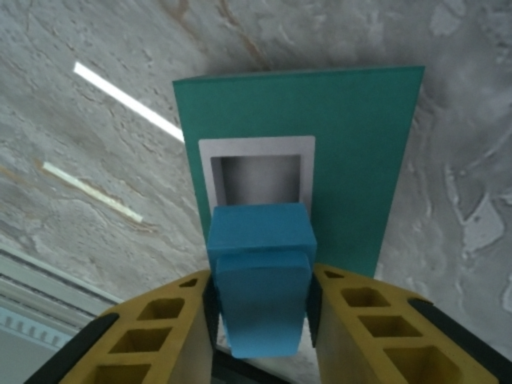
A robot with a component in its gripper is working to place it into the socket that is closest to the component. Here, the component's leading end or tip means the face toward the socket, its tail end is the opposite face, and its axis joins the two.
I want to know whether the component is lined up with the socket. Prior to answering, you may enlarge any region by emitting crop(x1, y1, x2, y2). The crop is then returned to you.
crop(130, 74, 440, 384)
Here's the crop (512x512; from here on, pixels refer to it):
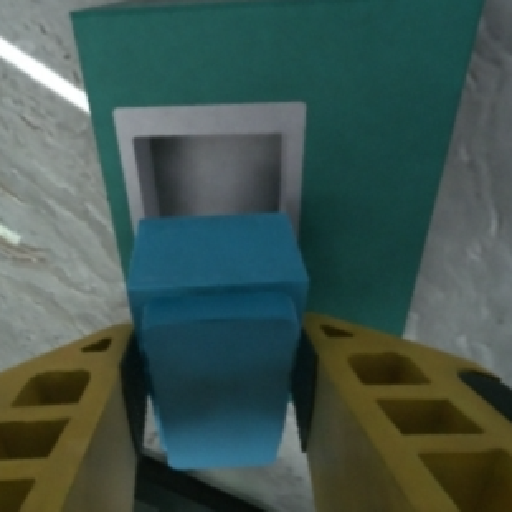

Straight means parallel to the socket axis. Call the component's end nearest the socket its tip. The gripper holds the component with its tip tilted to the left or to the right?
The tip is tilted to the left.

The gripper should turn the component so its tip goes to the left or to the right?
So the tip goes to the right.

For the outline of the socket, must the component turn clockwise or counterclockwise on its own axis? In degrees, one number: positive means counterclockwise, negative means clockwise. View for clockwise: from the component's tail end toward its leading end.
+2

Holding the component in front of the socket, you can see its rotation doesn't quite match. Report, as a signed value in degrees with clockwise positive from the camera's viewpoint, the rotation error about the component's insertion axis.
+2 degrees

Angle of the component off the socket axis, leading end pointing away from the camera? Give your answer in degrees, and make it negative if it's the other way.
-7

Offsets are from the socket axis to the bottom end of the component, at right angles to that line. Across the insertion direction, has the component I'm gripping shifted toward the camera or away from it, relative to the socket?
It has shifted away from the camera.
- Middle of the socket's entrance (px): x=215, y=256
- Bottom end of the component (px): x=216, y=312
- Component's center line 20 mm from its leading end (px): x=220, y=388
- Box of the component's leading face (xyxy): [137, 211, 288, 381]
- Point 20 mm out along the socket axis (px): x=209, y=312
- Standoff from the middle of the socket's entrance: 8.4 mm
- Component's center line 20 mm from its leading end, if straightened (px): x=209, y=381
